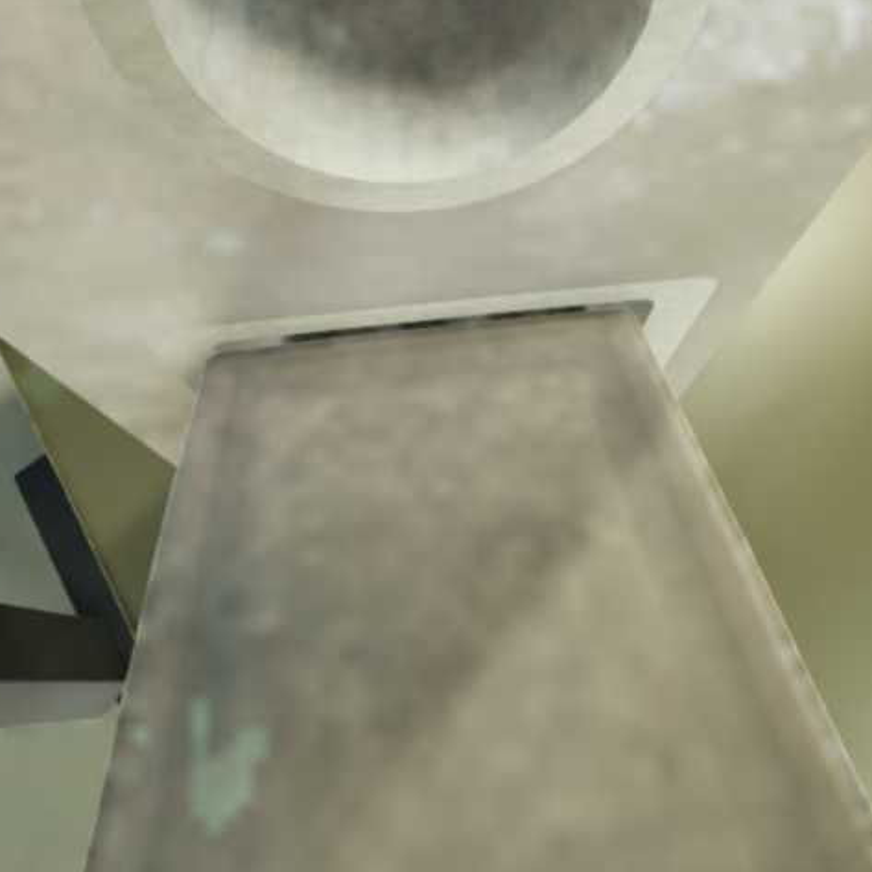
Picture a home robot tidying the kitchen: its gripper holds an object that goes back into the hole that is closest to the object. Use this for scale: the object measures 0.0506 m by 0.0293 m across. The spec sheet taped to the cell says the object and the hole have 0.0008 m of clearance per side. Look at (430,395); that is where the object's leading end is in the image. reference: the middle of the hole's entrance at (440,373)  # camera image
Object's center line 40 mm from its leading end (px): (477,819)
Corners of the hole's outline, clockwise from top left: (207,342), (658,296), (608,395), (275,431)
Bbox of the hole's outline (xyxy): [207, 296, 658, 431]
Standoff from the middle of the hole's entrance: 3.3 mm
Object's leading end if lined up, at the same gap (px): (442,397)
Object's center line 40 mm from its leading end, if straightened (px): (468,817)
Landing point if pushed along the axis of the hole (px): (428,371)
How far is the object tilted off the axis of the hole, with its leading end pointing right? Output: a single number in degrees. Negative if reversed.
-1
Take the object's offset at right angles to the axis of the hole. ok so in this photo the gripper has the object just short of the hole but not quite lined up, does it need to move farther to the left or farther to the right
farther to the right
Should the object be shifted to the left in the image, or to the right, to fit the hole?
It should be shifted to the right.
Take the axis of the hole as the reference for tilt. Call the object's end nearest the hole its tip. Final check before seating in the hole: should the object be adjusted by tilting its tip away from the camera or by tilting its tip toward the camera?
It should be adjusted by tilting its tip 13° toward the camera.
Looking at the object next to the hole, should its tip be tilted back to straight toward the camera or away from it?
Its tip should be tilted back toward the camera.
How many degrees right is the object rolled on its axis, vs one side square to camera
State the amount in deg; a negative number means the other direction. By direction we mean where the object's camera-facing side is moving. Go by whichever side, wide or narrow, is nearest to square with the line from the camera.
0
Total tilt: 13°
